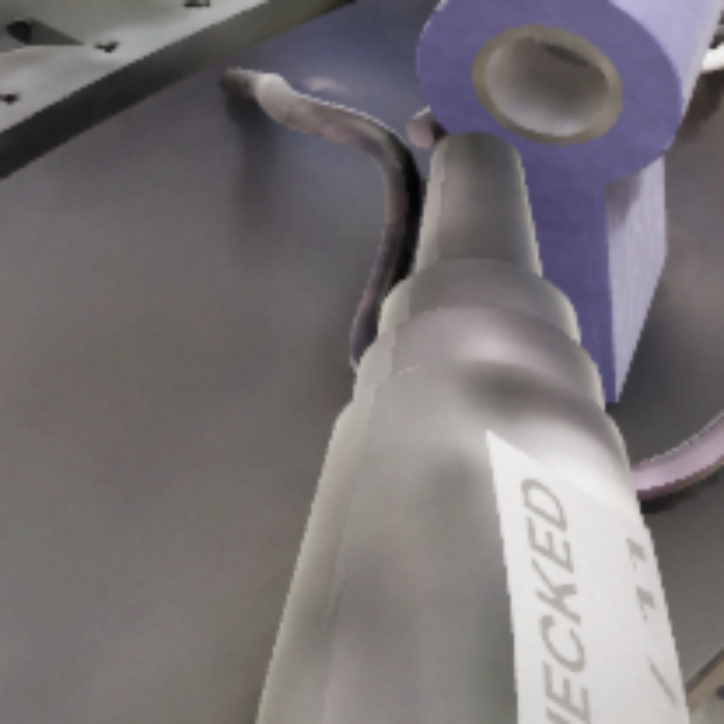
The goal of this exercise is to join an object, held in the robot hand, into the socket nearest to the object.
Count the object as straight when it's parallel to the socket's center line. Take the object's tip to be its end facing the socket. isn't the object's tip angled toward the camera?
yes
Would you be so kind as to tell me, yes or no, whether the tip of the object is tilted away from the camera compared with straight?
No
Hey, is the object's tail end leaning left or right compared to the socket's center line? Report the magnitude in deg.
right, 16.1°
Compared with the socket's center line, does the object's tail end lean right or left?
right
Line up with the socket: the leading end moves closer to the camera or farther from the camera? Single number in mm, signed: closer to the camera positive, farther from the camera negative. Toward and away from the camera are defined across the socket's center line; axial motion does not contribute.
1
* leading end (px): (476,162)
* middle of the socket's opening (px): (547,86)
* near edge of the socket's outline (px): (571,44)
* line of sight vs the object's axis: 38.6°
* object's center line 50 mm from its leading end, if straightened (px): (341,414)
